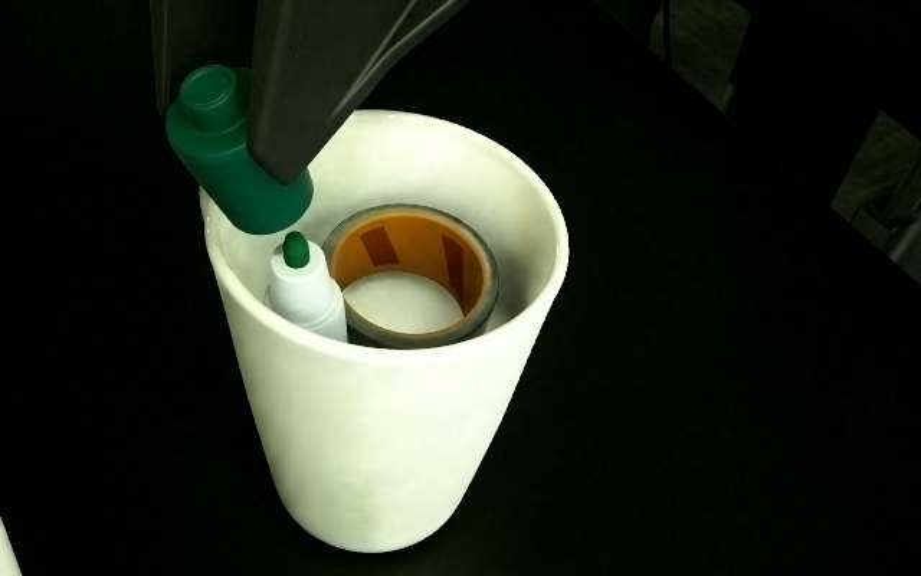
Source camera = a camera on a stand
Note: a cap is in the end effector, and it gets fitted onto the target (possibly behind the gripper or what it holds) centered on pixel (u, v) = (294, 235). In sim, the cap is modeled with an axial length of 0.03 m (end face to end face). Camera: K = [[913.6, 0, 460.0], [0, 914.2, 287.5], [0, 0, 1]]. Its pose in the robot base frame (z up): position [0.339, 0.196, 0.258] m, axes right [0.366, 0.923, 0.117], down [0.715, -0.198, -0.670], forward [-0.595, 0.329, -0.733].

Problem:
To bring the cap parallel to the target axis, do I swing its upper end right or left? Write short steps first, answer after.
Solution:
Lower end at [270, 198]
20 mm back along its center line: [230, 129]
If it were straight, that would be at [266, 110]
The difference has a component of 36.4 px left
At about 6.08 px/mm, that's 36.4 / 6.08 = 6.0 mm
Its upper end leans asin(6.0 / 20) = 17° that way, so its lower end points right
Final answer: Right
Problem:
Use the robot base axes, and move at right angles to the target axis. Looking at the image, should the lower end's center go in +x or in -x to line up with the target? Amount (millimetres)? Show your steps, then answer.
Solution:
Move right ≈ 4.3 mm, along [0.22, 0.97, 0.00]
Move away from the camera ≈ 0.5 mm, along [-0.97, 0.22, 0.00]
x: 4.3 × 0.22 + 0.5 × -0.97 = 0.5 mm
Final answer: +x, 0.5 mm
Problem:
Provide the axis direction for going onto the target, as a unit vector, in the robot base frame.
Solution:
[0.00, 0.00, -1.00]
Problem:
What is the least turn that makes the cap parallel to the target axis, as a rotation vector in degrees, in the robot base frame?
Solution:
[-19, -6, 0]
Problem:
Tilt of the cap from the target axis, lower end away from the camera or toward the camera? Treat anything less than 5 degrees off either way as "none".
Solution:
Away
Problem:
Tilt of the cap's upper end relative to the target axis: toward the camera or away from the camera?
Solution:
Toward
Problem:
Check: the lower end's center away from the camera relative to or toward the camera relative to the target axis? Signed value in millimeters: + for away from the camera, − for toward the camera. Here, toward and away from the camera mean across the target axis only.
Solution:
-0.5
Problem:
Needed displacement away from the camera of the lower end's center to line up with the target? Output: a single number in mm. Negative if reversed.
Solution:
+0.5
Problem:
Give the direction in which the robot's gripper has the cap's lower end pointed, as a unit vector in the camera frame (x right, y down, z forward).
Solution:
[0.16, 0.49, 0.86]
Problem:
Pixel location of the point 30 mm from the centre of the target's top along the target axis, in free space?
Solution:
[292, 111]
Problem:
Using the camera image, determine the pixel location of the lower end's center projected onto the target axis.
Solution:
[293, 195]
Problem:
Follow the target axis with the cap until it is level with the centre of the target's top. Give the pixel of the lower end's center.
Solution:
[272, 238]
